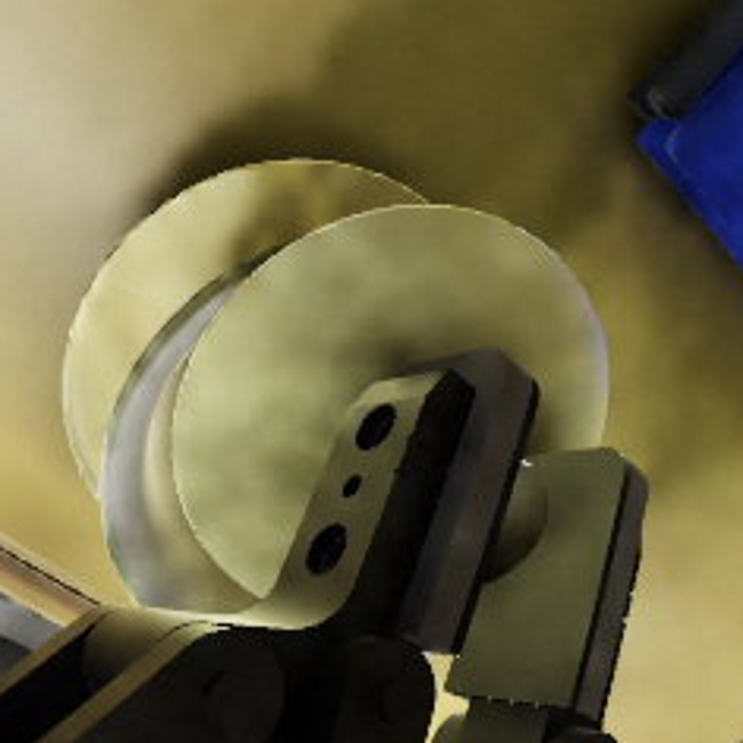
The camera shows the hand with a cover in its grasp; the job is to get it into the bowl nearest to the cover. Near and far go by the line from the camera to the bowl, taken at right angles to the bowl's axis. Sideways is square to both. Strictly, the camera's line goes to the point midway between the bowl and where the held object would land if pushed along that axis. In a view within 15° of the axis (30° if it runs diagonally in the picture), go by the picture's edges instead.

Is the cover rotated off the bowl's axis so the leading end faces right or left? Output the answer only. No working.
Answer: right

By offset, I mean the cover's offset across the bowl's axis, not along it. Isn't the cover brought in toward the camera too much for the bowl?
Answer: Yes

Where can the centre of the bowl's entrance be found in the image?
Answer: (362, 481)

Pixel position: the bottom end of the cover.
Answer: (405, 432)

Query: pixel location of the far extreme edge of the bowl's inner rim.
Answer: (477, 612)

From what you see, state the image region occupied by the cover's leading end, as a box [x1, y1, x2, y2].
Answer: [171, 203, 604, 618]

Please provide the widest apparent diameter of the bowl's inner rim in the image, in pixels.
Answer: 479

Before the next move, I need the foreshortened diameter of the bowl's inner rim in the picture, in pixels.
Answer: 401

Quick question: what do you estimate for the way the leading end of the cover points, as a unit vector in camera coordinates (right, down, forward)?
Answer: [-0.36, -0.25, 0.90]

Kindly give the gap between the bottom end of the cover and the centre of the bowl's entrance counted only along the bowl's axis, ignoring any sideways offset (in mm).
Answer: 7

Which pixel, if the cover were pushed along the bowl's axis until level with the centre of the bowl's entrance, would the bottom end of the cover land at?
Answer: (391, 416)

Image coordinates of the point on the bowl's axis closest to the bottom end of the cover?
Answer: (376, 499)
